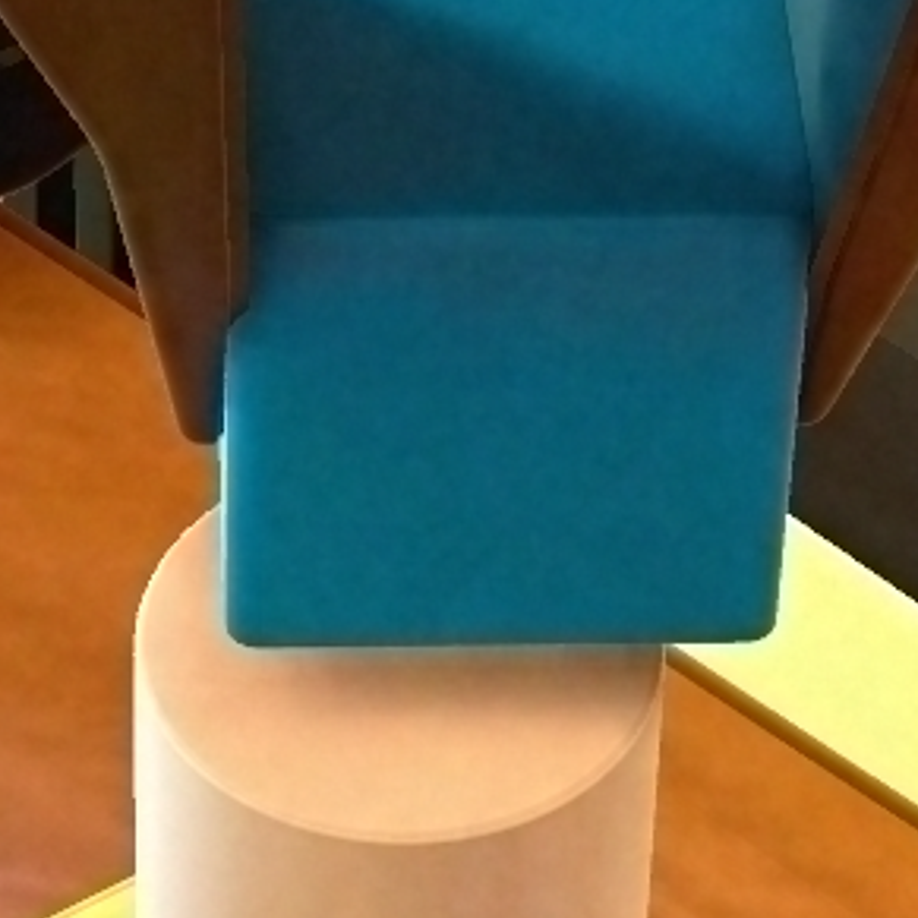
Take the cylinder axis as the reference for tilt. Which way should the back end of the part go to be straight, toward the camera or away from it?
Toward the camera, by 5°.
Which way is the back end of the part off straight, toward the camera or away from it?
Away from the camera, by 5°.
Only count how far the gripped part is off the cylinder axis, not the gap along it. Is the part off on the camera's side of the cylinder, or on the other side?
the other side
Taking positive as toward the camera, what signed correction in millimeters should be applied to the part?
+8 mm
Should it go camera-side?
Yes.
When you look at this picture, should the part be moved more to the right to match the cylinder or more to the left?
left
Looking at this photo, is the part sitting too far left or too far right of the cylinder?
It's sitting too far right.
